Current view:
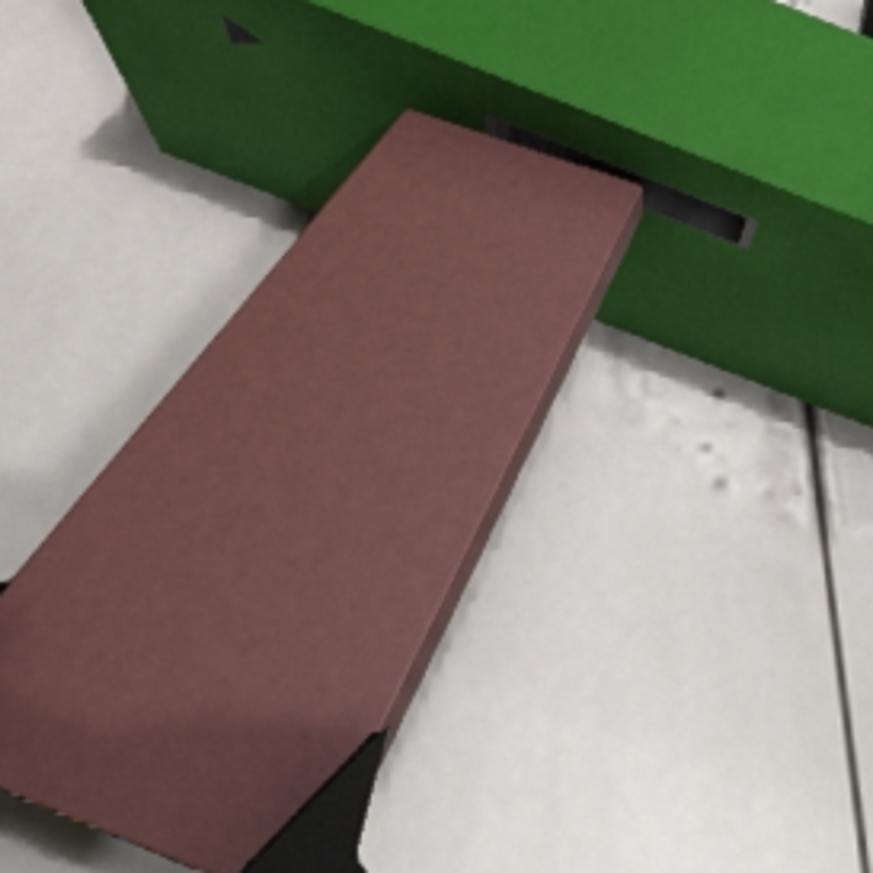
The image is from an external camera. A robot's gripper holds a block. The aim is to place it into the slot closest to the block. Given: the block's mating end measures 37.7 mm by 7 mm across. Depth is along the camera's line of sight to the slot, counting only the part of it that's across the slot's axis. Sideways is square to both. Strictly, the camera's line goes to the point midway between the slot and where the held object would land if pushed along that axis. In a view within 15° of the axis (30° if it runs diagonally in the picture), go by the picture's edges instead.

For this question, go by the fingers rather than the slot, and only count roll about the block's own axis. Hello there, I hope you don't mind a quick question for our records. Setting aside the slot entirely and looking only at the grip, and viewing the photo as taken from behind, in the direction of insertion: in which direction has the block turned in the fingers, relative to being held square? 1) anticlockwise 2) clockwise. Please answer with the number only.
1
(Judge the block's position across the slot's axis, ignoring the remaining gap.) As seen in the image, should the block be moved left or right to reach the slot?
Right
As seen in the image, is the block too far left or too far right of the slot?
Too far left
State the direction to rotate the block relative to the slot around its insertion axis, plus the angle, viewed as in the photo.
clockwise, 5°
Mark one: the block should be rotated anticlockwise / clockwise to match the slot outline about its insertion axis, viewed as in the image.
clockwise
